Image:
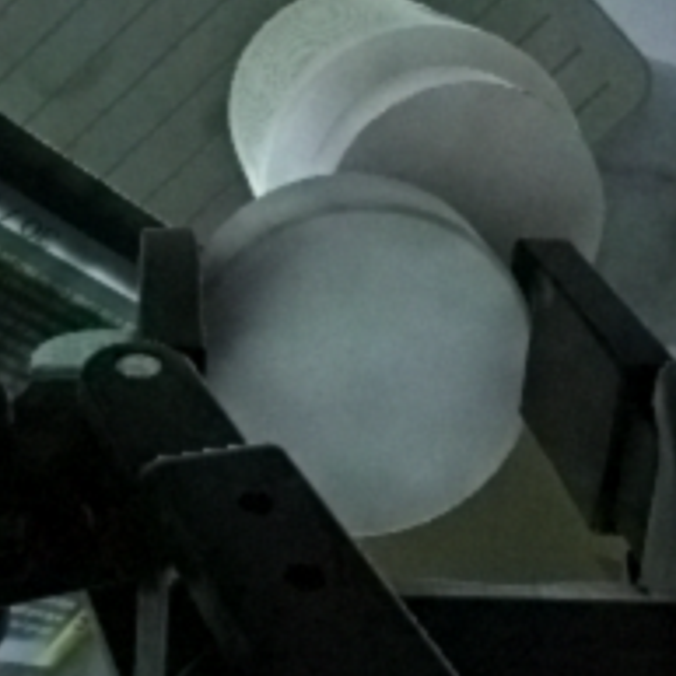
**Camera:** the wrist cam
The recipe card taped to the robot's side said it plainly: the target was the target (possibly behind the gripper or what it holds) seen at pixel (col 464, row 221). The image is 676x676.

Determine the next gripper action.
Move the held cap 18.2 mm right and 14.8 mm up in the image. Then push it straight on.
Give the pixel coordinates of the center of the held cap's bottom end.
x=340, y=331
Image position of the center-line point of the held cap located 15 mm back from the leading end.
x=359, y=375
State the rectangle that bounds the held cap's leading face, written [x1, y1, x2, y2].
[175, 172, 503, 482]
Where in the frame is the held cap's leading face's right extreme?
x=505, y=330
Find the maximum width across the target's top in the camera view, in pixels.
290 px
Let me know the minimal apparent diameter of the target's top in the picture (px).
265 px
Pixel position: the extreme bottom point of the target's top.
x=456, y=357
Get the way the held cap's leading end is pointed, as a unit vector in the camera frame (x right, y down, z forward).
[-0.01, -0.22, 0.98]
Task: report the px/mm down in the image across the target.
6.7
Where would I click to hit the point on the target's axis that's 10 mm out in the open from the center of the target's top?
x=484, y=242
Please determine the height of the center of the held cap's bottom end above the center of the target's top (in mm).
4.3 mm
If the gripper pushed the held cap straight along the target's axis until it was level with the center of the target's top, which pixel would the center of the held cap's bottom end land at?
x=334, y=321
